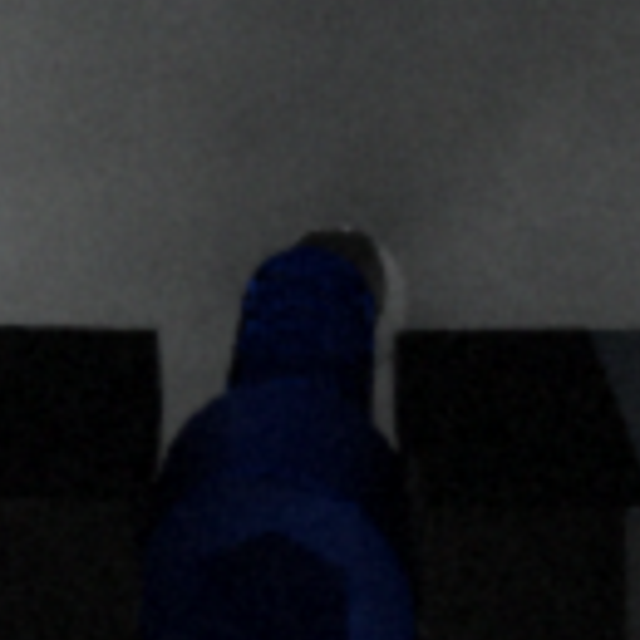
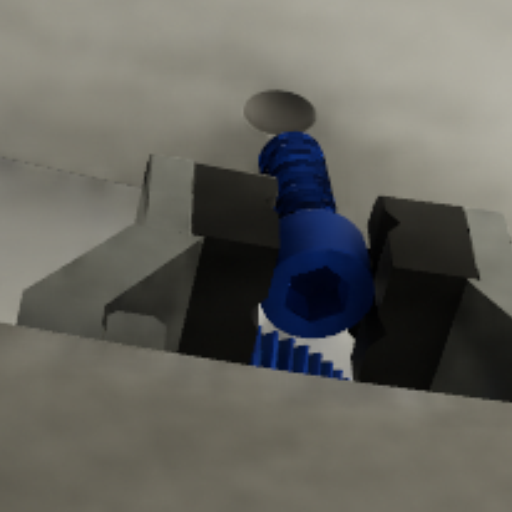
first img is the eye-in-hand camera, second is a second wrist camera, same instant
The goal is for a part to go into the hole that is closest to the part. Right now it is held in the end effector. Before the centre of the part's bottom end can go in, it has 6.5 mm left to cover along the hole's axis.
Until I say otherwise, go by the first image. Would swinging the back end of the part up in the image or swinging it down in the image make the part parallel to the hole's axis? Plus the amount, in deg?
up, 22°
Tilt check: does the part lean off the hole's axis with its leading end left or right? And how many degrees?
right, 6°
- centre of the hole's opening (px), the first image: (338, 301)
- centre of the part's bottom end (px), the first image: (309, 306)
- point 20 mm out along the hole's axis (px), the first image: (360, 335)
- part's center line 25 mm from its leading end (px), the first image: (278, 569)
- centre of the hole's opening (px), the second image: (279, 114)
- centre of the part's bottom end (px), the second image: (291, 159)
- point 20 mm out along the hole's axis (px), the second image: (264, 244)
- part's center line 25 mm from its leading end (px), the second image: (315, 279)
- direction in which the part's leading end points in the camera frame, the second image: [-0.09, -0.37, 0.92]
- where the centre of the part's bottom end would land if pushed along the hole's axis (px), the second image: (295, 118)
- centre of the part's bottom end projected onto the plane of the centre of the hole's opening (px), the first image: (305, 297)
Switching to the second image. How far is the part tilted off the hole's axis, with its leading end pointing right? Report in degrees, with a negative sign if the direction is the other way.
-9
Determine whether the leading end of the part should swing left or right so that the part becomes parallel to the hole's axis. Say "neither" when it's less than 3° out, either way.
right
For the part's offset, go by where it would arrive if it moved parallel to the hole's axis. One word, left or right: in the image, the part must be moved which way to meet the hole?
left
